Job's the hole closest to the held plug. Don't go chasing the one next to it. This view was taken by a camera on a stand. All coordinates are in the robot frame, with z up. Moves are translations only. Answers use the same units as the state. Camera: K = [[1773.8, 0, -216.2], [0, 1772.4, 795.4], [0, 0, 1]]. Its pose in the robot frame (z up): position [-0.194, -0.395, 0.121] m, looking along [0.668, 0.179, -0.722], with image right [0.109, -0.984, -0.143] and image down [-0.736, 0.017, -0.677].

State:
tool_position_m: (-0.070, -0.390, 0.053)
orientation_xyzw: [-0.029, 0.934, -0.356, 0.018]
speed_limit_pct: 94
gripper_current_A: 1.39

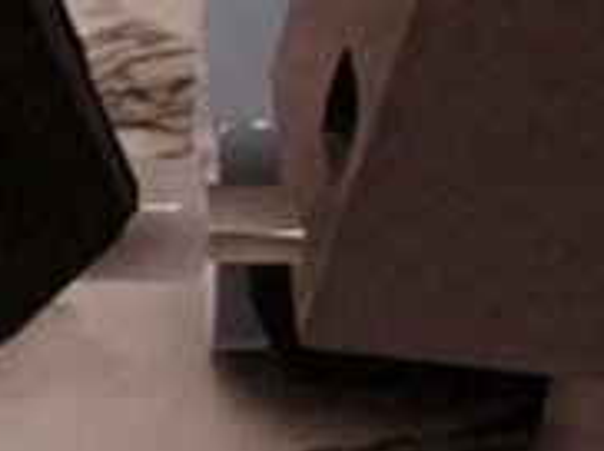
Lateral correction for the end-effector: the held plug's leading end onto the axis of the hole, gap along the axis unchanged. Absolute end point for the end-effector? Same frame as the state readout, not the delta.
(-0.067, -0.391, 0.060)
